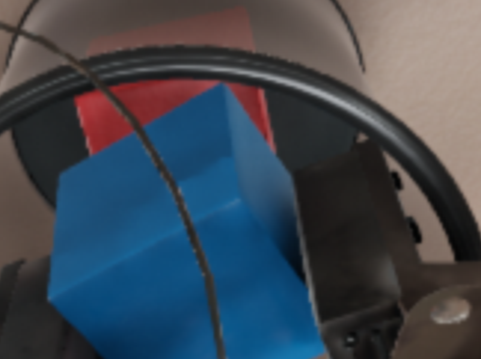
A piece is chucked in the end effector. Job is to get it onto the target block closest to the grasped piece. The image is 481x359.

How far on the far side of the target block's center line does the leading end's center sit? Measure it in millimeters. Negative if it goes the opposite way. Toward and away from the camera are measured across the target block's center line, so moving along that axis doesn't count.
-0.4

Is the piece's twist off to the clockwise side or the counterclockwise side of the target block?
counterclockwise

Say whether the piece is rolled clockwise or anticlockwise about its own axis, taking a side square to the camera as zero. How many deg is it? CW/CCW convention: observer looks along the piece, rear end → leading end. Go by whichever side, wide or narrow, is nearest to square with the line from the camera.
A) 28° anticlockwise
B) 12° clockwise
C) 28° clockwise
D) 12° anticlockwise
A

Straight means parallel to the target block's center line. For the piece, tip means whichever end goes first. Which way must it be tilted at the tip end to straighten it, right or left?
right

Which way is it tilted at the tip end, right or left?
left

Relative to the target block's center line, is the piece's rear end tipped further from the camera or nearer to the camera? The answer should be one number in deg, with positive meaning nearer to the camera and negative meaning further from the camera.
-8

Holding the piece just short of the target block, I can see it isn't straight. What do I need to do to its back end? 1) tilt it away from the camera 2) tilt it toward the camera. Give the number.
2

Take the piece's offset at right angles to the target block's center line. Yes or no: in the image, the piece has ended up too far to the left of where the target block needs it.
No

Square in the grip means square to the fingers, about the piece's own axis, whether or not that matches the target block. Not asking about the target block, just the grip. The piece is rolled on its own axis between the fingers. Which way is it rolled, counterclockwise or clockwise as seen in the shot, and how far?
Counterclockwise, 11°

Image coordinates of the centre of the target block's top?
(182, 161)

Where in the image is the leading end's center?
(190, 194)

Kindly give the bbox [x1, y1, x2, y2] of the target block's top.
[72, 58, 286, 253]

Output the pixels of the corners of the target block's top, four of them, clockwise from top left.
(72, 97), (254, 58), (286, 221), (117, 253)

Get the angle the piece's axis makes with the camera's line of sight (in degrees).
35

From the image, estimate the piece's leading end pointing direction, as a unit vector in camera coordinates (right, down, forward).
[-0.03, -0.61, 0.79]

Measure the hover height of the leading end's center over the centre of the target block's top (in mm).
15.1

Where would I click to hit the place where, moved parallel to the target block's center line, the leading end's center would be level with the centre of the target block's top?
(190, 159)
